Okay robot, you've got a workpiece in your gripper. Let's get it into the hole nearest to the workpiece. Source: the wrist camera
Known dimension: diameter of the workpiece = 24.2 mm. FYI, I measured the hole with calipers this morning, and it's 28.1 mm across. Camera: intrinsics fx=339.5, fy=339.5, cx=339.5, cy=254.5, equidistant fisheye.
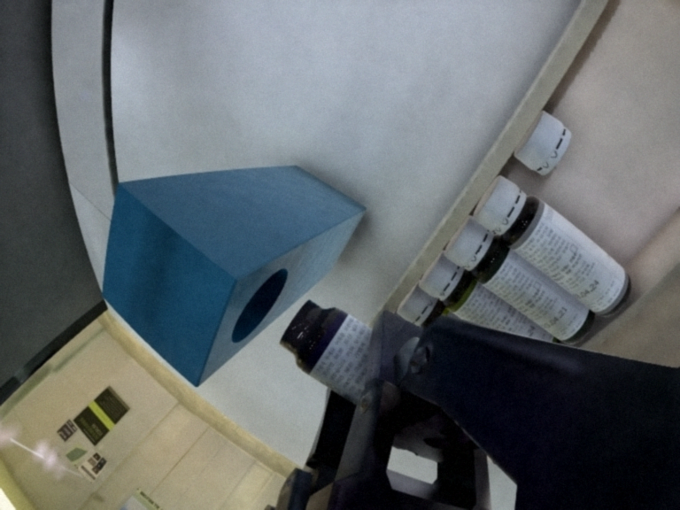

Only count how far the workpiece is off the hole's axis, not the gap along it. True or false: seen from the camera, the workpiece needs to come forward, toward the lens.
True

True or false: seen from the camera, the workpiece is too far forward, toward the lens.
False

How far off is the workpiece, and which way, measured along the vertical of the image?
2.3 mm toward the top
